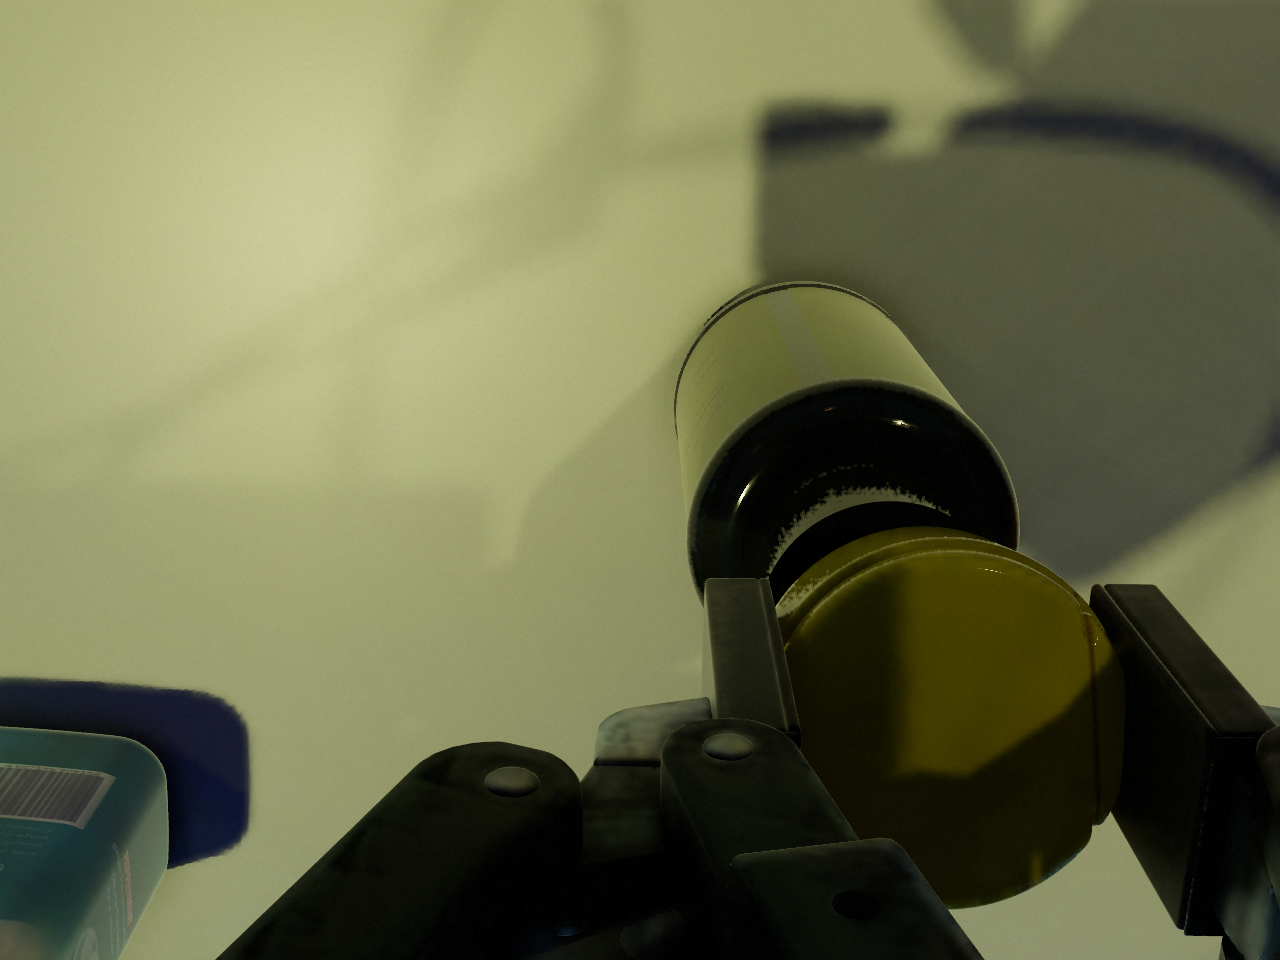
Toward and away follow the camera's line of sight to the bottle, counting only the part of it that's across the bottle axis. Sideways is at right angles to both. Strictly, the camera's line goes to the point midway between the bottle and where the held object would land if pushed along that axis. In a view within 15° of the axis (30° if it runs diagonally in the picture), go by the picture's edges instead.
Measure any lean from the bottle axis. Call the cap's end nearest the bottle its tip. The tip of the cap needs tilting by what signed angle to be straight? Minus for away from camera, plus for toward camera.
+11°

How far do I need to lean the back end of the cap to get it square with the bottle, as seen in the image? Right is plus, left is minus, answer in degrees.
-5°
